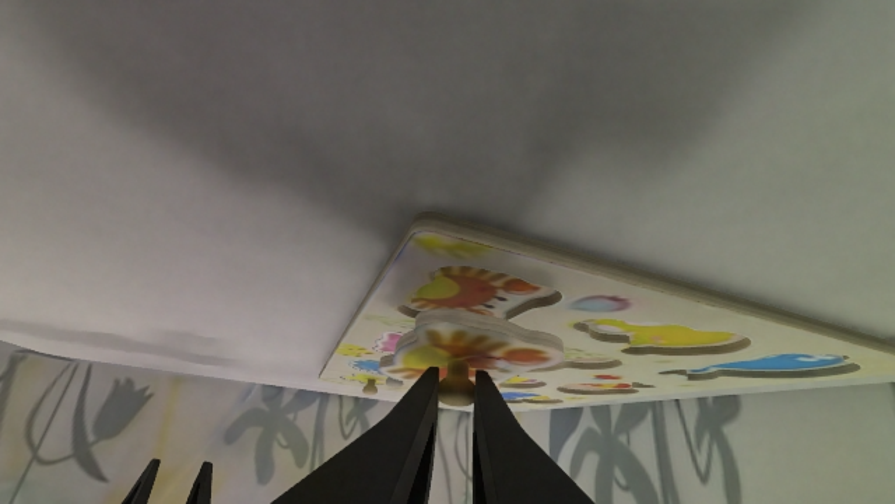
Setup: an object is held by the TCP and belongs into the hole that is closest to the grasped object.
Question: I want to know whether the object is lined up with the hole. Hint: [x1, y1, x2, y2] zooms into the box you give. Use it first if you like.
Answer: [300, 110, 610, 420]
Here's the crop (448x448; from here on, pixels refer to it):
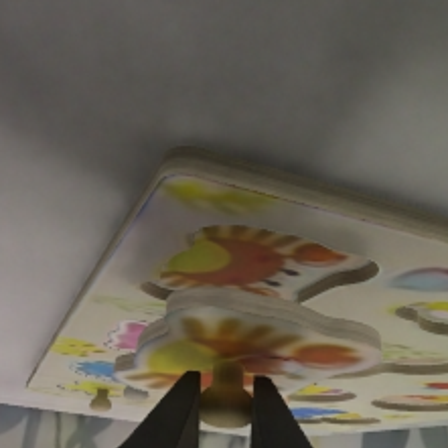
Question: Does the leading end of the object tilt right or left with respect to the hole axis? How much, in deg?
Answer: left, 1 degree
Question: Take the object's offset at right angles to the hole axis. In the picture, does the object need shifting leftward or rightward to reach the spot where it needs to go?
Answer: It needs shifting rightward.
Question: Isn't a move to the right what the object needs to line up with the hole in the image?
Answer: Yes
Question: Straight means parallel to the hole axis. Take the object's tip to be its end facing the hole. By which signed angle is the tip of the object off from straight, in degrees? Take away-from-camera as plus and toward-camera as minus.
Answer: +7°
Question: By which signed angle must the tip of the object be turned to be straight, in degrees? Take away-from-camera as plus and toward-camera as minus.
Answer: -7°
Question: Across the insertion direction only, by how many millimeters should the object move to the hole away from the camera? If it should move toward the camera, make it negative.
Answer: +9.9 mm
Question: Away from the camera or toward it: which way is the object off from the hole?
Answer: toward
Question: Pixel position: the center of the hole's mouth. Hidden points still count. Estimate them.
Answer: (249, 281)
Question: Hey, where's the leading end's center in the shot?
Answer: (235, 352)
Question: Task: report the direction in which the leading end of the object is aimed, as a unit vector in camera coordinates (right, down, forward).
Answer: [0.09, -0.82, 0.56]
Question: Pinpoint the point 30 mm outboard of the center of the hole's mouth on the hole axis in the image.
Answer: (241, 410)
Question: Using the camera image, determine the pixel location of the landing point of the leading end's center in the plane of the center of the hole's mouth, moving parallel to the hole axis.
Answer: (242, 266)
